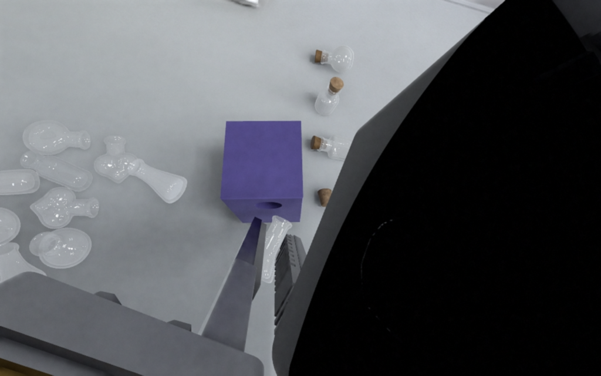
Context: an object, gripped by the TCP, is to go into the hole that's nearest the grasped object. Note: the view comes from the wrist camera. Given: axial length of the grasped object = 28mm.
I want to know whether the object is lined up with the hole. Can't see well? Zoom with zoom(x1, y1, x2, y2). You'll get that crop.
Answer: zoom(230, 180, 330, 280)
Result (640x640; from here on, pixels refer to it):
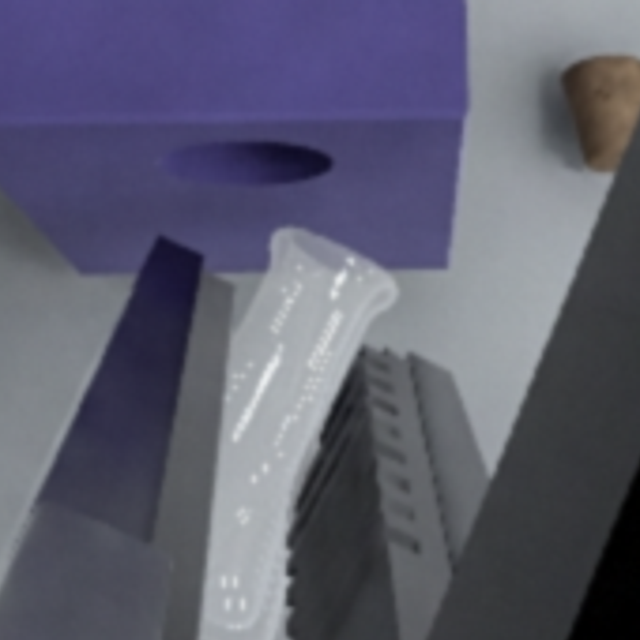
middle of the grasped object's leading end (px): (339, 257)
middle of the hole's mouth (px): (246, 164)
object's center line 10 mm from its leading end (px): (277, 378)
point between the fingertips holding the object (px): (268, 381)
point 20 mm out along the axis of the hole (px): (241, 457)
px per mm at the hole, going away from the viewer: 3.7
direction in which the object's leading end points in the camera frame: [0.42, -0.83, 0.37]
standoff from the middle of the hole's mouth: 5 mm
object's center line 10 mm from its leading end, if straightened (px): (339, 392)
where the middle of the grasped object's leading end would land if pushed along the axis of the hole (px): (339, 198)
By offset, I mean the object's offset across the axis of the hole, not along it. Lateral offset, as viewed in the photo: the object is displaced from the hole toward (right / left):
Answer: Right
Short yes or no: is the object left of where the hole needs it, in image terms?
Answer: No
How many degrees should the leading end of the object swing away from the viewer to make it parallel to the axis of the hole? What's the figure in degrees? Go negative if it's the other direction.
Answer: -3
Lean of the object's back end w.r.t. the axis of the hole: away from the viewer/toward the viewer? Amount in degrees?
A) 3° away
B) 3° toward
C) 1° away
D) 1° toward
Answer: B
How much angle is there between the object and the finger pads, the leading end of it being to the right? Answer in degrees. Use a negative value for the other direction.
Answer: +3
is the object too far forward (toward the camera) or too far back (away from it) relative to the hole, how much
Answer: too far back, 10 mm
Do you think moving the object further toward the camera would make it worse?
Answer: No
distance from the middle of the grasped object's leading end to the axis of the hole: 12 mm
